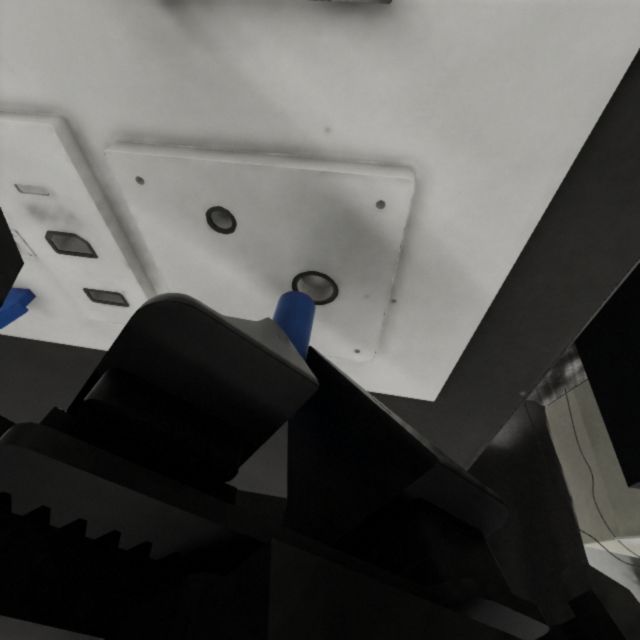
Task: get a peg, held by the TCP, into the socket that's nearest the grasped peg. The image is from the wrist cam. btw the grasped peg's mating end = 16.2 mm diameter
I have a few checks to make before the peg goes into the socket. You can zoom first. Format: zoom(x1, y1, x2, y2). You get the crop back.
zoom(230, 200, 400, 370)
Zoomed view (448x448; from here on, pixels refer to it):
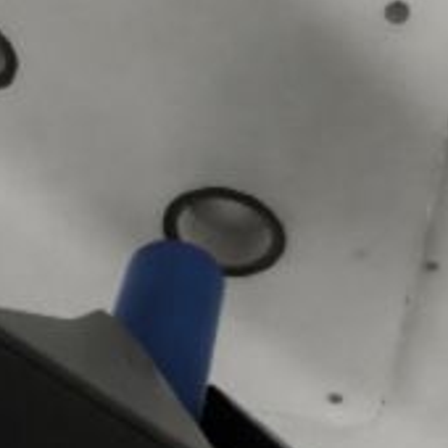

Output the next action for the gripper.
Tilt the peg's tail end 10° farther from the camera, pivoting on its leading end. Shift the peg 5.7 mm right and 3.7 mm farther from the camera. Then push it straight in.
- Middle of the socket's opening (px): [223, 234]
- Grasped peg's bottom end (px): [176, 278]
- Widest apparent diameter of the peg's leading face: 101 px
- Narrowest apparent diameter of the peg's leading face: 78 px
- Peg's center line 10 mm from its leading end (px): [165, 319]
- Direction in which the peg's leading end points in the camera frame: [0.11, -0.64, 0.76]
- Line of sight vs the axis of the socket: 46°
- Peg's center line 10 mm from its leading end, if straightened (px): [162, 327]
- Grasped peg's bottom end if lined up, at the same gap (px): [206, 302]
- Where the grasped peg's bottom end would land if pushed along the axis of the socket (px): [195, 210]
